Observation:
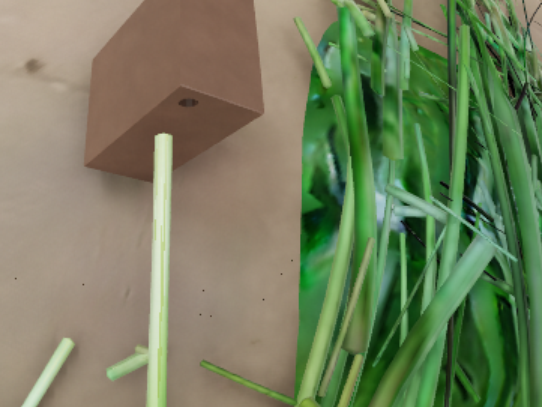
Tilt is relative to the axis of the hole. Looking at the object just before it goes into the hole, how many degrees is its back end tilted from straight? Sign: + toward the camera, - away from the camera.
-7°
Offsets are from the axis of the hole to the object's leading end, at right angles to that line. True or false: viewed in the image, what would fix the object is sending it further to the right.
True
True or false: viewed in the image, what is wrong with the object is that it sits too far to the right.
False
